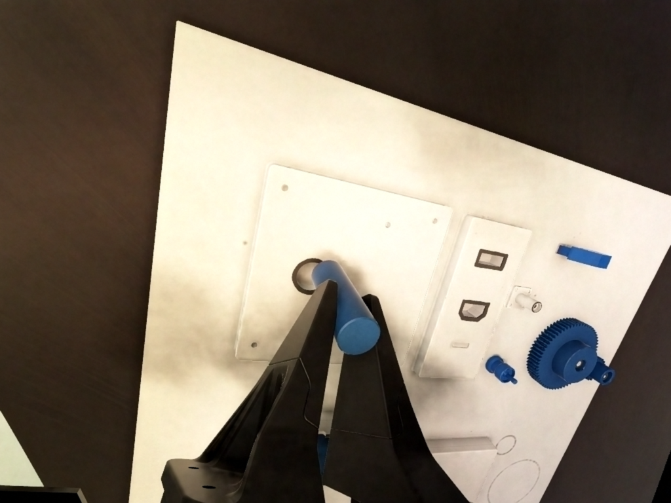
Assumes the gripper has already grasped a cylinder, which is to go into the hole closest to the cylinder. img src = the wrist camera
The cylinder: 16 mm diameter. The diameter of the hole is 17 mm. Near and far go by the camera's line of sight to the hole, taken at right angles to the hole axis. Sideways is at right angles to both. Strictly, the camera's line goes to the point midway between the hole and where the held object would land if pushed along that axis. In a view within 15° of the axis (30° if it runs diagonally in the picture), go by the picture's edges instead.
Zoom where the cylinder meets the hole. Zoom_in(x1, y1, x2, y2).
zoom_in(220, 210, 390, 380)
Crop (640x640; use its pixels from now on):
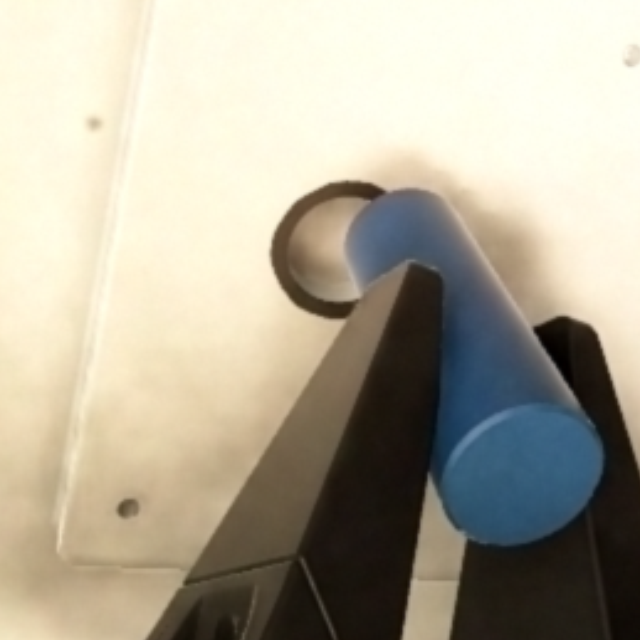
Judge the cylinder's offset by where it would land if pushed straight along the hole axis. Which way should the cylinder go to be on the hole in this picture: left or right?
left
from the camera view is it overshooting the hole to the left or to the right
to the right
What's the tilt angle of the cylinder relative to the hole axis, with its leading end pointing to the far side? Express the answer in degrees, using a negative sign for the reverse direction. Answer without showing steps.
-5
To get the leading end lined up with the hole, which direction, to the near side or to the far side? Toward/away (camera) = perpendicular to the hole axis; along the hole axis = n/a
far side
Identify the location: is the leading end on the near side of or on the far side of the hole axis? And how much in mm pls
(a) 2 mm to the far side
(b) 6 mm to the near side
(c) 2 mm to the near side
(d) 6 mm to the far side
b
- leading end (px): (403, 242)
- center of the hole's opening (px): (344, 251)
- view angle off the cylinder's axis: 30°
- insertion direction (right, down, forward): [-0.26, -0.29, 0.92]
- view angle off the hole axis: 24°
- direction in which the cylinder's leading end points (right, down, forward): [-0.25, -0.38, 0.89]
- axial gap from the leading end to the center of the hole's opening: 20 mm
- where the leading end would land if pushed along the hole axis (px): (372, 194)
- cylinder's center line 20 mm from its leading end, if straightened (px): (443, 304)
